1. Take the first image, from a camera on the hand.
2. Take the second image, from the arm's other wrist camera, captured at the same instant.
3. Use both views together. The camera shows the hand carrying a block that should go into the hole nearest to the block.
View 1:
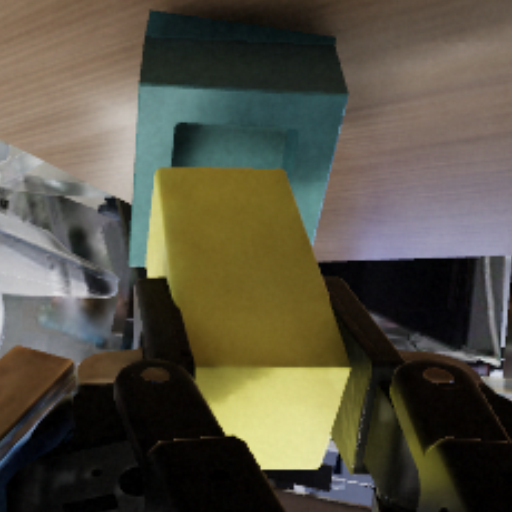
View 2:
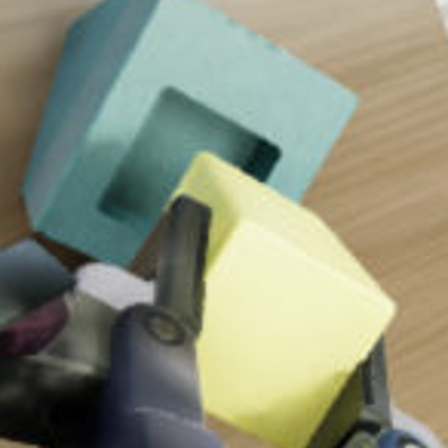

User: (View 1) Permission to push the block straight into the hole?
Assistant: No. Swing the block's tail end 7° left and 2° toward the camera, pivoting on its leading end. Move the block 4.6 mm right and 5.7 mm away from the camera. Then slide it straight in.

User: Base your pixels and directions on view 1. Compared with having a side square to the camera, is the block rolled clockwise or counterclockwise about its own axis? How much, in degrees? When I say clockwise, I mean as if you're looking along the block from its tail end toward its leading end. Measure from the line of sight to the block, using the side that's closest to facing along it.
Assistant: Clockwise, 17°
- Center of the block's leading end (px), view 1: (212, 218)
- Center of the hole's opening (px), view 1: (229, 177)
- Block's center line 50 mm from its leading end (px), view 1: (249, 383)
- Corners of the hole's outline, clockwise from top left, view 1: (174, 122), (300, 129), (280, 228), (166, 220)
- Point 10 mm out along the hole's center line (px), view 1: (230, 199)
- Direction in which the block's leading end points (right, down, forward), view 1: [0.00, -0.65, 0.76]
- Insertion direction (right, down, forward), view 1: [0.13, -0.63, 0.76]
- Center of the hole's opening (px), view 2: (190, 179)
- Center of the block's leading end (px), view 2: (225, 247)
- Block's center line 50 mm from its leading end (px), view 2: (262, 324)
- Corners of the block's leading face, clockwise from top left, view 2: (200, 147), (324, 219), (248, 341), (125, 275)
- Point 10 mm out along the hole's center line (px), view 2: (200, 192)
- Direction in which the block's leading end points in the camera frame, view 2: [-0.15, -0.30, 0.94]
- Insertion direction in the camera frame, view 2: [-0.25, -0.37, 0.90]
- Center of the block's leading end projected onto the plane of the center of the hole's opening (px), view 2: (199, 210)
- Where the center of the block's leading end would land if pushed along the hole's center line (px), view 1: (211, 159)
